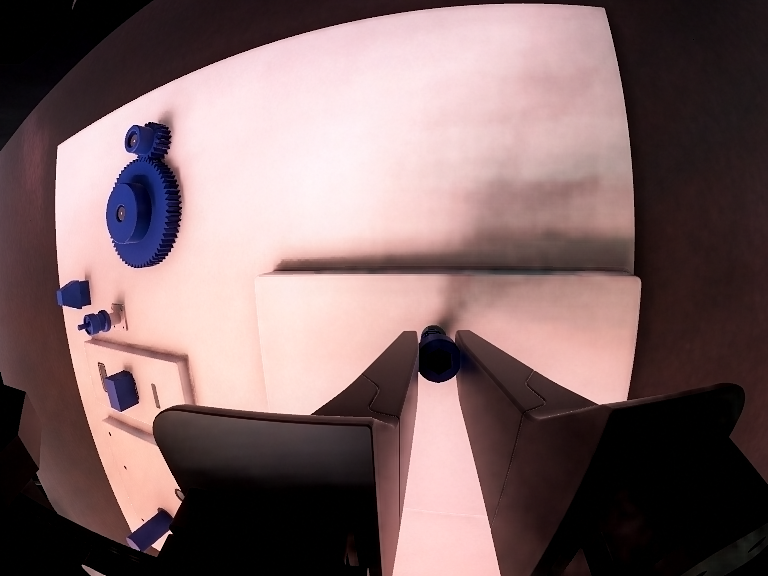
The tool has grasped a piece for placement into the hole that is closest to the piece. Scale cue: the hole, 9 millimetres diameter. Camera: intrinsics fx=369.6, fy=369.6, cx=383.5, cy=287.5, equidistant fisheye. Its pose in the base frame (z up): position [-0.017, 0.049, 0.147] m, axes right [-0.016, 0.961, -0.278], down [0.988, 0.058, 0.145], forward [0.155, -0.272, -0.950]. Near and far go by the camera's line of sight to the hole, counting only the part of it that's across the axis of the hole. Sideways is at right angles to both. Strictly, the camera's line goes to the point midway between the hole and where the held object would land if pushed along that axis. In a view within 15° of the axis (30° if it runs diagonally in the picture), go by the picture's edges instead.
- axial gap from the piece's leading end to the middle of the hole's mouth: 3 mm
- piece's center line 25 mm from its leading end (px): [438, 358]
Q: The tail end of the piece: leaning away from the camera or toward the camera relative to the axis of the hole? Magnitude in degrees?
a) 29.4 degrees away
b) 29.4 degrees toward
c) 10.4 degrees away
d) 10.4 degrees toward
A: d
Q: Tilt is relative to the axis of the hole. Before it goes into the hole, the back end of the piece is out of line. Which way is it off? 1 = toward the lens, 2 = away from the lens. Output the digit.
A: 1
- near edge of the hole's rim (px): [439, 326]
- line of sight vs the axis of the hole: 18.1 degrees
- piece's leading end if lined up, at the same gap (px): [432, 340]
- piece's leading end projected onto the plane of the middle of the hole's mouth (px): [433, 337]
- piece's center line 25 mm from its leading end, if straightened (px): [418, 364]
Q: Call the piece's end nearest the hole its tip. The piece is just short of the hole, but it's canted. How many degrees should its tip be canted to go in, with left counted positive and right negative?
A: -9.2°
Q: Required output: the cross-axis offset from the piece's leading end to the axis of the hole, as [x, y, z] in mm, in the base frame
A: [-0.1, 0.1, 0.0]
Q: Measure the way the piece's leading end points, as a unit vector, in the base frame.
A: [0.09, -0.22, -0.97]
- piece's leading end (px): [431, 340]
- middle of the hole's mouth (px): [433, 337]
